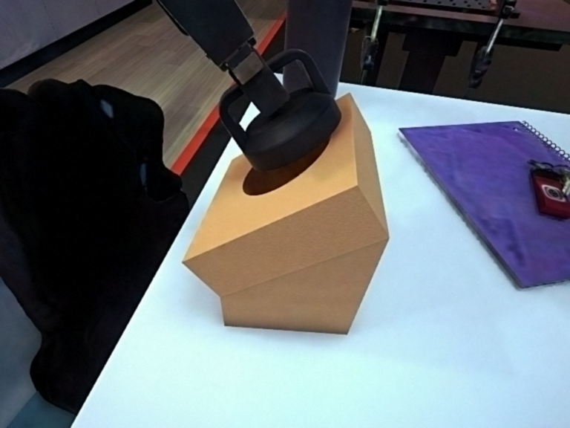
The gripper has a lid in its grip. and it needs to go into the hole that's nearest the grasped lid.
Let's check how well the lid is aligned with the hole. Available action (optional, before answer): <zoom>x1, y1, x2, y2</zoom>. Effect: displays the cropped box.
<zoom>190, 40, 390, 240</zoom>
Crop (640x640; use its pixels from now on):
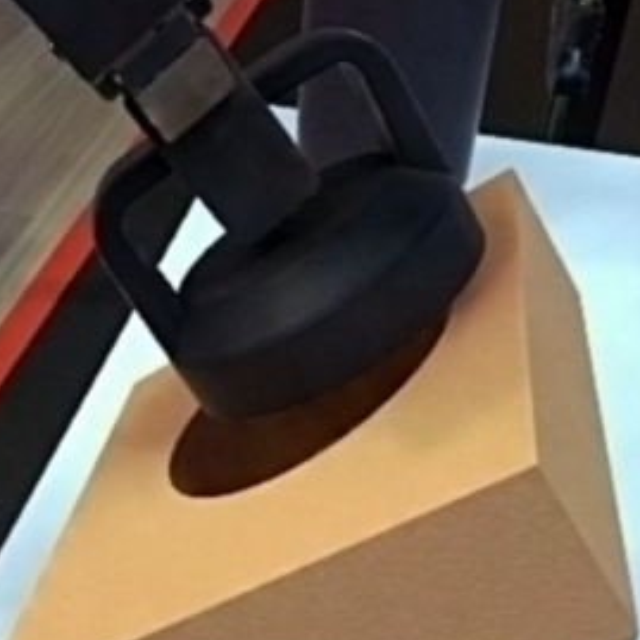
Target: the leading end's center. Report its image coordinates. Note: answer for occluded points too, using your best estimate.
(336, 315)
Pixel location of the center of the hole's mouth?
(303, 380)
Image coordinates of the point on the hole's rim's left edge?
(169, 477)
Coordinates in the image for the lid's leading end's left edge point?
(201, 405)
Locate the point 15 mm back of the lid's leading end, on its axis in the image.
(303, 260)
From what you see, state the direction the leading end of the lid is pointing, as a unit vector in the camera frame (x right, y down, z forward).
[0.51, 0.70, 0.49]
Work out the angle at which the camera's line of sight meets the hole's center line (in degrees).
69
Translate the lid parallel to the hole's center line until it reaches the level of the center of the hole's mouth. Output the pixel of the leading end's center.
(346, 330)
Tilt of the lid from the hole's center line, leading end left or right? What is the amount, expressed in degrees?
2° left
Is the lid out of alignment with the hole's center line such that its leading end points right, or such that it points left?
Left
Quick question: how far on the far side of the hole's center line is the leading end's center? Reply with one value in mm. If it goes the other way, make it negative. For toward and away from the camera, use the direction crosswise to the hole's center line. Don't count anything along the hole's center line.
+10
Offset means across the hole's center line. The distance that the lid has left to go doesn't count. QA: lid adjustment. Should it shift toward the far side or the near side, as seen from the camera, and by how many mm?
Near side, 10 mm
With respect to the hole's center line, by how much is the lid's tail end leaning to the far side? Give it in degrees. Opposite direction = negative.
-1
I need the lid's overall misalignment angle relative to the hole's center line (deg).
3
